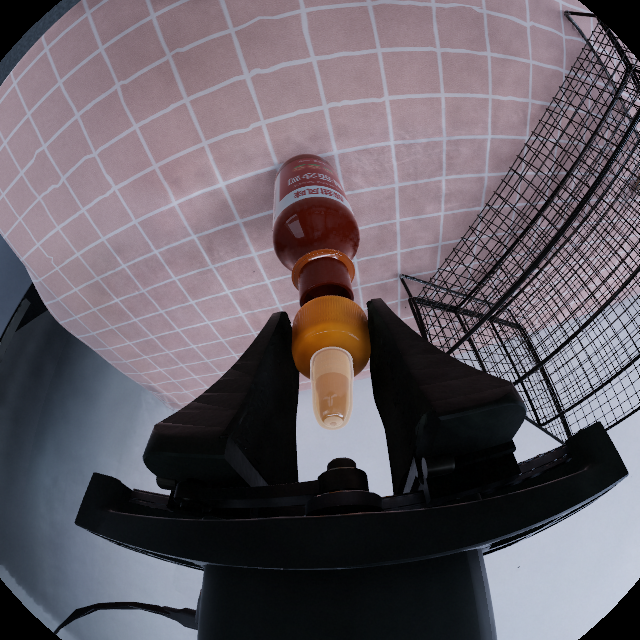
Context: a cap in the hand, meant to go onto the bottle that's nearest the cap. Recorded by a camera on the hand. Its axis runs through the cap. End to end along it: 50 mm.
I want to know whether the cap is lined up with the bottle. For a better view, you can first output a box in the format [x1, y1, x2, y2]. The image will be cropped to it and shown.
[190, 220, 450, 480]
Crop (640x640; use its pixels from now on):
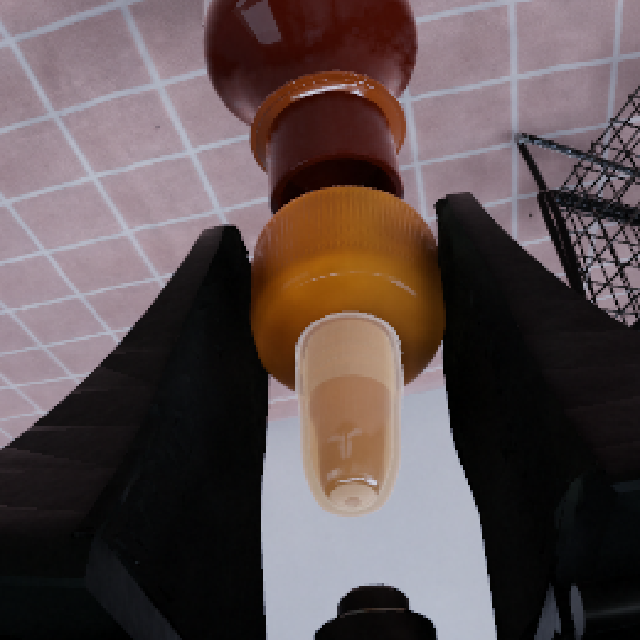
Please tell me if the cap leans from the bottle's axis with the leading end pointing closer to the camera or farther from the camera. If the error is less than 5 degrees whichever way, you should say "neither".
farther
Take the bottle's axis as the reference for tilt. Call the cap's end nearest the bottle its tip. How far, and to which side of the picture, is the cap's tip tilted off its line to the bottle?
3° to the right
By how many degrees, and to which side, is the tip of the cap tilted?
3° to the right
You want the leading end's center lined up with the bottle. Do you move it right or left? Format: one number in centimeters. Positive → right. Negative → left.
0.0
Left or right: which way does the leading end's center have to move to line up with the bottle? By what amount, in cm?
0.0 cm
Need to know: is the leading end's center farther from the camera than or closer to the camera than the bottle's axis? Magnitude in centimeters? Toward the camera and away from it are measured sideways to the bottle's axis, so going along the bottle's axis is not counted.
farther, 0.2 cm
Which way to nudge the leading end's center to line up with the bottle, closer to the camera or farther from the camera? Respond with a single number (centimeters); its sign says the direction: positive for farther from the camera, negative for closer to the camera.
-0.2
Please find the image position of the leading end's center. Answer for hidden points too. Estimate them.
(345,265)
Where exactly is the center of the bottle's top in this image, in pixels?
(337,202)
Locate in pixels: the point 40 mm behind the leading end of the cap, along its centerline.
(357,446)
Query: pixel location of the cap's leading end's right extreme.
(437,252)
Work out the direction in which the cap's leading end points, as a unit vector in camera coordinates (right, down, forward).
[-0.01, -0.56, 0.83]
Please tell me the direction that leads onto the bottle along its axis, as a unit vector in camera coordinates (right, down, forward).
[-0.10, -0.76, 0.64]
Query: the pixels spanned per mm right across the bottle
5.5
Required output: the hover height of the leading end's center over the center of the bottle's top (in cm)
1.3 cm
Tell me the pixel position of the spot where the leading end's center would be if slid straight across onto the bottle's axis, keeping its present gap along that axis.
(346,256)
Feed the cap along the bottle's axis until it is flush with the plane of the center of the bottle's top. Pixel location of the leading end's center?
(336,211)
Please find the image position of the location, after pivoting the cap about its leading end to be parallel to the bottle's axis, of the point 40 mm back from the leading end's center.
(380,484)
